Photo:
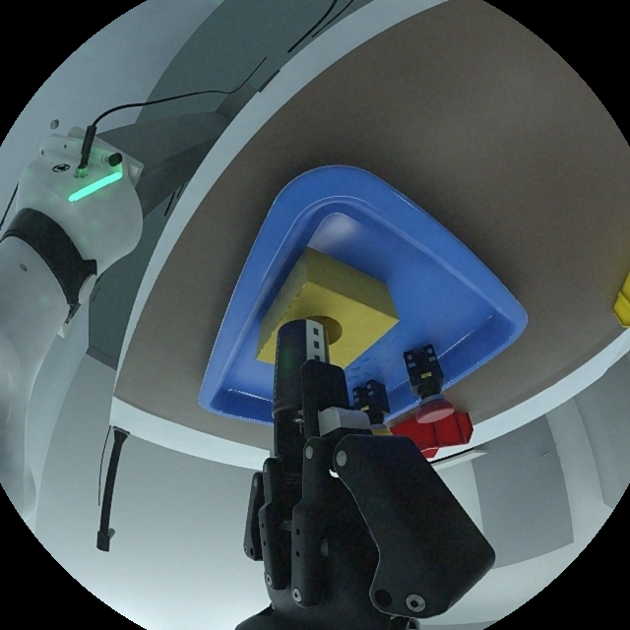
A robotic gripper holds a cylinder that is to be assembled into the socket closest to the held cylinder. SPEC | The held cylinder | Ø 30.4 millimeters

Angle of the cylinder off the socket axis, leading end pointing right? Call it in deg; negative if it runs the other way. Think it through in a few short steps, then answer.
Leading end at (302, 335)
50 mm back along its center line: (302, 413)
If it were straight, that would be at (302, 414)
The difference has a component of 0.7 px right
At about 2.05 px/mm, that's 0.7 / 2.05 = 0.3 mm
Its tail end leans asin(0.3 / 50) = 0° that way
Final answer: 0

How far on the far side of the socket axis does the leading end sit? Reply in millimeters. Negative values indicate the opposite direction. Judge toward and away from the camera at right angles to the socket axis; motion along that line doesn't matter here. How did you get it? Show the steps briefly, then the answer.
Leading end at (302, 335), socket at (317, 332)
Gap along the axis ≈ 12.3 mm
Pushed straight in, it lands at (302, 320)
Its miss has a component of 12.8 px towards the camera
Scale that way ≈ 1.0 px/mm
Offset = 12.8 / 1.0 = 12.8 mm
Final answer: -12.8
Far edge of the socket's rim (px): (317, 347)
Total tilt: 0°
